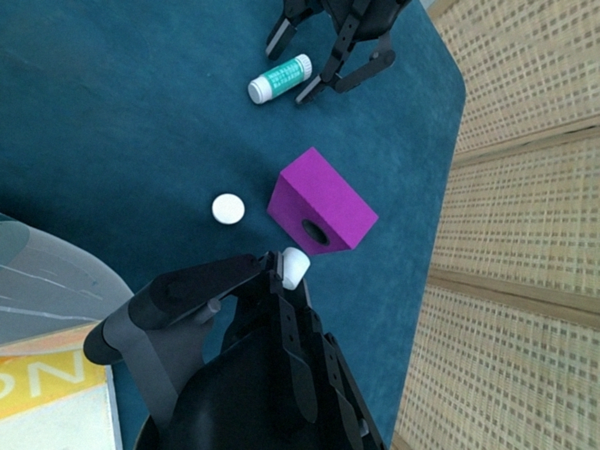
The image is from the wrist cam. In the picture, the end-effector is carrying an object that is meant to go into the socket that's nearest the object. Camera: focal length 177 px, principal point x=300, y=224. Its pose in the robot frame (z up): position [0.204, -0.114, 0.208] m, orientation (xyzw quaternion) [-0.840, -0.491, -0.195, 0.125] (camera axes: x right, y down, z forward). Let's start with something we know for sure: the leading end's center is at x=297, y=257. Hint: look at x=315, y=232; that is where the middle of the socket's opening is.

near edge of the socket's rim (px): x=319, y=228
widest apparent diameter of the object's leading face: 28 px
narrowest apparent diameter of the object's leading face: 13 px
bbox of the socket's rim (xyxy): [304, 221, 327, 243]
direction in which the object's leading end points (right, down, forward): [0.50, -0.64, 0.59]
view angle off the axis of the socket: 68.0 deg
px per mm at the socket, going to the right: 1.2
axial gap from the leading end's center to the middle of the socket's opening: 23.7 mm
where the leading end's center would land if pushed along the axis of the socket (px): x=314, y=238
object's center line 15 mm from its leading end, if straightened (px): x=285, y=269
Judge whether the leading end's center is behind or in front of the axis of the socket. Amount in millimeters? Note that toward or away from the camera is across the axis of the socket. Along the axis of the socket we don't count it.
Hard to tell from this view: probably between 6.0 mm behind and 17.0 mm behind. I'd look again from closer, or from another side.
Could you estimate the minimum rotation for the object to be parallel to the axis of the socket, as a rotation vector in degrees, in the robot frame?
[16, 4, -1]
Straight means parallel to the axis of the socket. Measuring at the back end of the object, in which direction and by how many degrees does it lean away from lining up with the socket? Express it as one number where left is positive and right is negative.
-7.3°
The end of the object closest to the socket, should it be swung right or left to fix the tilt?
It should be swung right.
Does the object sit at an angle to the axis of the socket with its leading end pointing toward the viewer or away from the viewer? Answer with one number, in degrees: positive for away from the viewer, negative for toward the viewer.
15.1
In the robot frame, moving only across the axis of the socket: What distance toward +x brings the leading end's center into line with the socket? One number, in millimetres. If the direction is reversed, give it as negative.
-7.7
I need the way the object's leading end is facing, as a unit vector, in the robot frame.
[-0.21, 0.93, -0.29]
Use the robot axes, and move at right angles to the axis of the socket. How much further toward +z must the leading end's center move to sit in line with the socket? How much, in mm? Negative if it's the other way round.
9.6
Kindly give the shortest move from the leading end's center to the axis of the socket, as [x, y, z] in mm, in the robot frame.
[-7.7, -1.7, 9.6]
